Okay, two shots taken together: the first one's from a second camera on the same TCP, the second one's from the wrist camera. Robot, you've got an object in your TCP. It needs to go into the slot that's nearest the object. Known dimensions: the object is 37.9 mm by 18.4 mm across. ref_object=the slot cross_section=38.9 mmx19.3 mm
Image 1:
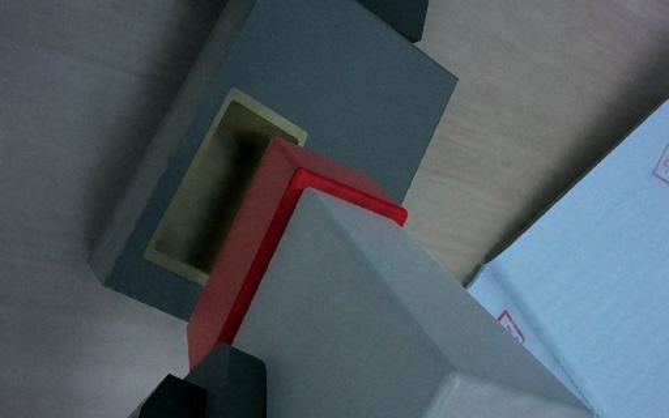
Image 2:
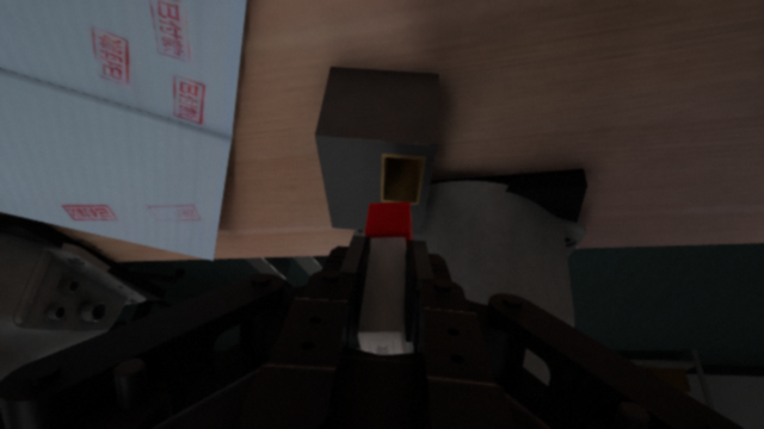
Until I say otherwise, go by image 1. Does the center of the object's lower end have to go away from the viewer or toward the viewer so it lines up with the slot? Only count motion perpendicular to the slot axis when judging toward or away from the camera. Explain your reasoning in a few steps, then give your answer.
Image 1: leading end at (275, 251), slot at (230, 191)
Image 2: leading end at (393, 233), slot at (401, 181)
Let g be the gap along the axis, d the offset away from image 1's camera, and s the offset downward in image 1
s ≈ 10.6 mm
In image 1 it looks 8.0 mm out along the axis: 0.28 g + 0.95 d - 0.13 s = 8.0
In image 2 it looks 24.7 mm out along the axis: 0.81 g + 0.19 d - 0.56 s = 24.7
Solving: g = 38.1 mm, d = -1.4 mm
Answer: away
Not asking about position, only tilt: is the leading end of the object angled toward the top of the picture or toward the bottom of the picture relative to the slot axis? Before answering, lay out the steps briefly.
Leading end at (275, 251)
30 mm back along its center line: (315, 340)
If it were straight, that would be at (354, 273)
The difference has a component of 71.7 px toward the bottom of the picture
At about 7.68 px/mm, that's 71.7 / 7.68 = 9.3 mm
Its rear end leans asin(9.3 / 30) = 18° that way, so its leading end points toward the top of the picture
Answer: up
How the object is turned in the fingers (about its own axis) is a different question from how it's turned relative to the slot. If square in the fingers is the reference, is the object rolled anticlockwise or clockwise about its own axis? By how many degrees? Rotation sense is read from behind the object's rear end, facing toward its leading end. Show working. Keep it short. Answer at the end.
Across its leading end, its midline runs from (232, 342) to (320, 154)
Square in the fingers, that would run from (217, 337) to (335, 161)
So it's rolled about 9° anticlockwise
Answer: anticlockwise, 9°
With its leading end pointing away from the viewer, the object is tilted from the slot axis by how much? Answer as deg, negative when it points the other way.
+7
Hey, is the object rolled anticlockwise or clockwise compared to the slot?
anticlockwise
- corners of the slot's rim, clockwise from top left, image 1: (232, 98), (300, 140), (228, 284), (152, 248)
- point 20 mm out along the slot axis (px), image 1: (257, 192)
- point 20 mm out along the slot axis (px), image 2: (399, 212)
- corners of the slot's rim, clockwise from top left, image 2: (384, 157), (423, 159), (416, 202), (383, 200)
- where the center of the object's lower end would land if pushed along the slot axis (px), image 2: (398, 169)
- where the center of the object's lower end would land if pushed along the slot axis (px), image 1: (218, 236)
